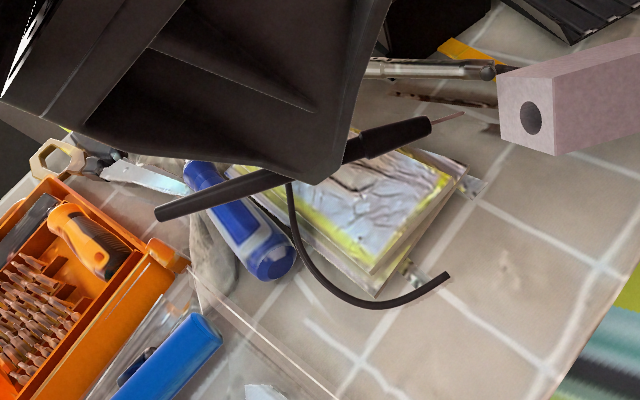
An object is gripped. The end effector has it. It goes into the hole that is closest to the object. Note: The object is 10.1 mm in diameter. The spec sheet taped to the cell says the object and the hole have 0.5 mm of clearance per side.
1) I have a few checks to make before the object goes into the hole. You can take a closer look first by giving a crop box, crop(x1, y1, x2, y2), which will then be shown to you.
crop(320, 0, 570, 250)
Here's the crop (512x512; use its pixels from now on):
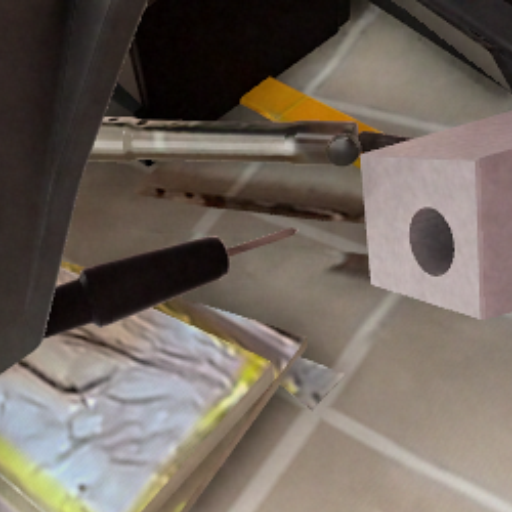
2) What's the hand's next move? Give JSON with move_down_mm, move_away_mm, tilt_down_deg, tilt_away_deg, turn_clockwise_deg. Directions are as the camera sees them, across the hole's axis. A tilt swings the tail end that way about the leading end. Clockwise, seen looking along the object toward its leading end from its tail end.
{"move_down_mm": 7.9, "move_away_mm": -4.4, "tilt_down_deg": -3, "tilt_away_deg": -3, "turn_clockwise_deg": 0}
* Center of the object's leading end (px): [299, 229]
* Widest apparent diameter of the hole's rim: 70 px
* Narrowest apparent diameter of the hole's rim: 43 px
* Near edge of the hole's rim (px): [453, 237]
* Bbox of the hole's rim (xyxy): [409, 207, 454, 276]
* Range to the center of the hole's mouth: 14.2 cm
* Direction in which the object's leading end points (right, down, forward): [0.95, -0.31, -0.05]
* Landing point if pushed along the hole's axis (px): [403, 199]
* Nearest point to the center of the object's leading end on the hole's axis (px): [323, 273]
